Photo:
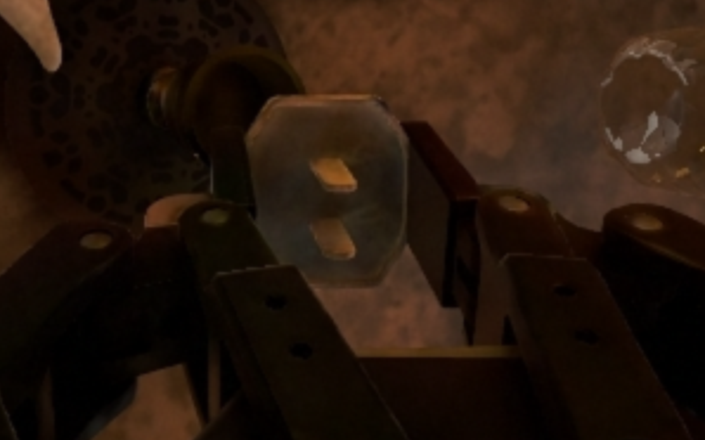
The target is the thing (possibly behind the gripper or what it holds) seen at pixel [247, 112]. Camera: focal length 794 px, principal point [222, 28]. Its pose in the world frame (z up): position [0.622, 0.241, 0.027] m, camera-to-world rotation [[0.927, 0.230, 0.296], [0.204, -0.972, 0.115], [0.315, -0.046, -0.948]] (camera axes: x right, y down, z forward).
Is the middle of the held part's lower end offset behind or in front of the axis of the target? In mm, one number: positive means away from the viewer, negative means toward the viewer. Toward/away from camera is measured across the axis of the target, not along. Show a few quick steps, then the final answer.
Leading end at [323, 190], target at [247, 112]
Gap along the axis ≈ 15.8 mm
Pushed straight on, it lands at [292, 179]
Its miss has a component of 59.8 px away from the viewer
Scale that way ≈ 4.18 px/mm
Offset = 59.8 / 4.18 = 14.3 mm
=> 14.3

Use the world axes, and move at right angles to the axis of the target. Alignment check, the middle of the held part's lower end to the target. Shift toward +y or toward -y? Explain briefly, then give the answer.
Move toward the bottom of the picture ≈ -12.0 mm, along [-0.04, -1.00, 0.00]
Move away from the viewer ≈ -14.3 mm, along [1.00, -0.04, 0.00]
y: -12.0 × -1.0 + -14.3 × -0.04 = 12.6 mm
=> +y

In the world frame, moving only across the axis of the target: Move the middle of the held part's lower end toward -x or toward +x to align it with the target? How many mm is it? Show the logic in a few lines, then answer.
Move toward the bottom of the picture ≈ -12.0 mm, along [-0.04, -1.00, 0.00]
Move away from the viewer ≈ -14.3 mm, along [1.00, -0.04, 0.00]
x: -12.0 × -0.04 + -14.3 × 1.0 = -13.8 mm
=> -x, 13.8 mm

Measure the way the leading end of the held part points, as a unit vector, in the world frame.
[0.22, 0.21, -0.95]

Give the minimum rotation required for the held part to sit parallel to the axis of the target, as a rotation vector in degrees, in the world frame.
[-12, 13, 0]

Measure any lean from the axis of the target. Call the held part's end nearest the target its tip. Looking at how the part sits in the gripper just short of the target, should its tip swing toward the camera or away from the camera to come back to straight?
Its tip should swing 13° toward the camera.

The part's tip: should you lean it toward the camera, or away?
toward

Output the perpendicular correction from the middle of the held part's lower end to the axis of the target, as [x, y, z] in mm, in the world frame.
[-13.8, 12.6, 0.0]

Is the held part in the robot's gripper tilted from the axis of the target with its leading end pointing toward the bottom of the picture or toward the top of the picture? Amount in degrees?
up, 13 degrees

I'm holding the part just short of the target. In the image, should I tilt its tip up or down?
Down
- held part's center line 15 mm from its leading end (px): [337, 215]
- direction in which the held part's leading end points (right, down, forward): [-0.05, -0.11, 0.99]
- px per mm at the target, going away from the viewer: 4.3
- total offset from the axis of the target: 18.7 mm
